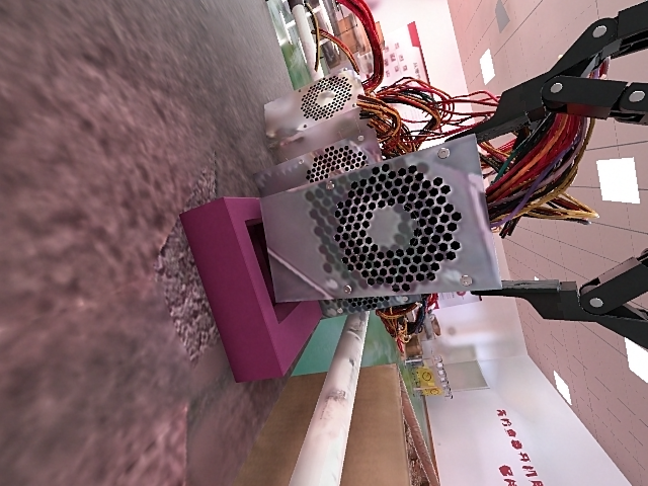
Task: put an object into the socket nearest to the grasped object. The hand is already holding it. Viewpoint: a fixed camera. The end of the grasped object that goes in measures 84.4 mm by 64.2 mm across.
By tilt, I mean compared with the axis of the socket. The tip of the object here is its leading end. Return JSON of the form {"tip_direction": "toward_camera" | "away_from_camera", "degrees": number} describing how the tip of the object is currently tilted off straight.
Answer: {"tip_direction": "away_from_camera", "degrees": 11}
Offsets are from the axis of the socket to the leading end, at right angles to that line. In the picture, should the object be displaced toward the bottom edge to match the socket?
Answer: Yes
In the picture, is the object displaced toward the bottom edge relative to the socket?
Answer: No
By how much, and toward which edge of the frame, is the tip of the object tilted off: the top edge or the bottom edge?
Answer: 5° toward the top edge
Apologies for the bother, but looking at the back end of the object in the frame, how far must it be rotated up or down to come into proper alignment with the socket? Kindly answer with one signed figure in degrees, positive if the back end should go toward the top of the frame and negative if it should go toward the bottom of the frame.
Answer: +5°
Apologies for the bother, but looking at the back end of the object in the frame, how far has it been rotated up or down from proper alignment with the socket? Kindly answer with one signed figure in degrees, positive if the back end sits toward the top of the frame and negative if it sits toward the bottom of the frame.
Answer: -5°
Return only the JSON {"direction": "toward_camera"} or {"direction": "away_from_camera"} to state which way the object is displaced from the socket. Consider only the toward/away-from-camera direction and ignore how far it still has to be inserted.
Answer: {"direction": "away_from_camera"}
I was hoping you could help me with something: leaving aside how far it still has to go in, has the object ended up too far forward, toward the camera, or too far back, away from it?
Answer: back
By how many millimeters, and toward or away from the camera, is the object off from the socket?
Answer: 8 mm away from the camera.
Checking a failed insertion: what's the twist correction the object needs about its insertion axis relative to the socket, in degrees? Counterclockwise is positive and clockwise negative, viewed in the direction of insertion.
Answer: 7°
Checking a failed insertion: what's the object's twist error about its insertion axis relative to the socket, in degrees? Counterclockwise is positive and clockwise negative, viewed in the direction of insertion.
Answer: -7°
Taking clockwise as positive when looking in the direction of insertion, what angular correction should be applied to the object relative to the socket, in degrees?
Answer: -7°
